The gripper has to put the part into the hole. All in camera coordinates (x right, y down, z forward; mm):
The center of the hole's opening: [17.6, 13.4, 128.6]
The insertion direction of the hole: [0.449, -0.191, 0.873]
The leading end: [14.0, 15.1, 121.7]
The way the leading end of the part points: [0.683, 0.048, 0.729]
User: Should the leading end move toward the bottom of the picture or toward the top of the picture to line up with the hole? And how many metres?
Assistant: 0.0002 m up

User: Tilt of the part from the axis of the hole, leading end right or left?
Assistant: Right

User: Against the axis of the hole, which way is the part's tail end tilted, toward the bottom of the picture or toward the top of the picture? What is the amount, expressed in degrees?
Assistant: 12° up
